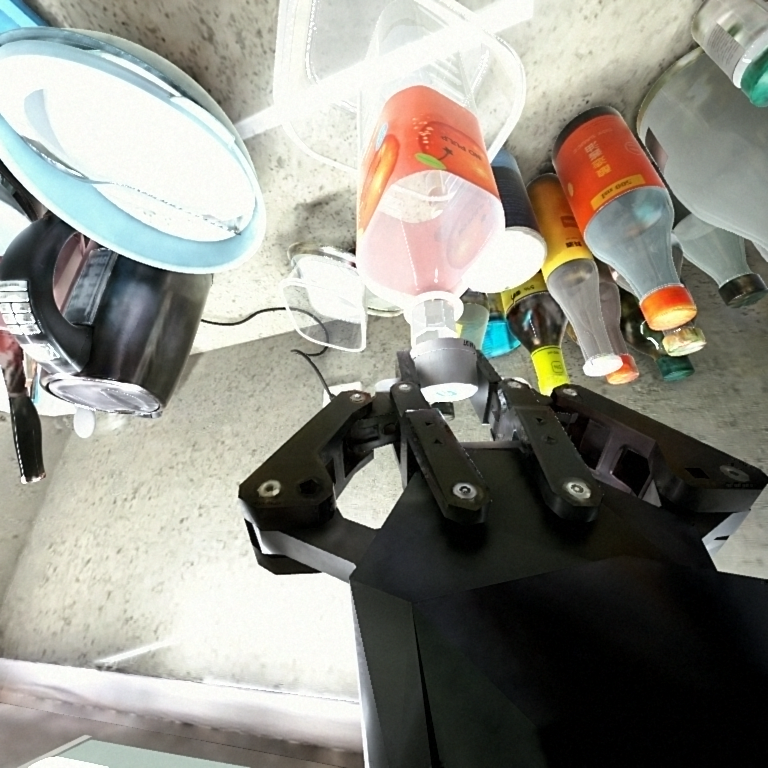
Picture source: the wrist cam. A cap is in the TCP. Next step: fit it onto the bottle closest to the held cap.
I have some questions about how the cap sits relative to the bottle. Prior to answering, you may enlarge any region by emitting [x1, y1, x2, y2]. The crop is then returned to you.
[360, 280, 520, 440]
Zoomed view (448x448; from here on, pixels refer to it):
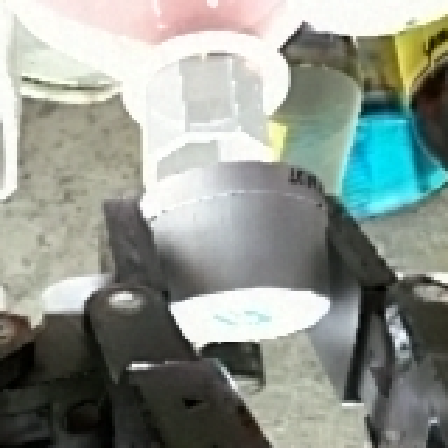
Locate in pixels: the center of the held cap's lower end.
[230, 197]
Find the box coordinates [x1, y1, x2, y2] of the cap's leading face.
[141, 159, 323, 229]
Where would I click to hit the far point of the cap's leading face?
[233, 228]
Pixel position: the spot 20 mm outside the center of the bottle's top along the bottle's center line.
[217, 260]
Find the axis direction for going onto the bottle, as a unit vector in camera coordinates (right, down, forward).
[-0.02, -0.90, 0.43]
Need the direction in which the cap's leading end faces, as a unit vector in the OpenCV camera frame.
[-0.04, -0.96, 0.29]
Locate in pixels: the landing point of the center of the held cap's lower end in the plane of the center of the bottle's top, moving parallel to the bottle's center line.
[222, 126]
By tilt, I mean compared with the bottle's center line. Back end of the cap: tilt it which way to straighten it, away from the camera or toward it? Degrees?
Toward the camera, 8.3°
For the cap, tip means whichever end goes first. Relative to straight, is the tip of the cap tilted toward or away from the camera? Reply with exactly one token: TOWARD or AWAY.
TOWARD
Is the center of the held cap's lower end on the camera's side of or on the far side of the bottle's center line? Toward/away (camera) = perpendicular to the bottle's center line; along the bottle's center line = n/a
Camera's side
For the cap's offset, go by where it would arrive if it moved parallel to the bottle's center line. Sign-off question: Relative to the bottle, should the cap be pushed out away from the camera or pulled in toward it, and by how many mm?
Out away from the camera, 13.6 mm
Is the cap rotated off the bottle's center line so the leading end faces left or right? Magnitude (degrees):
0.9 deg right
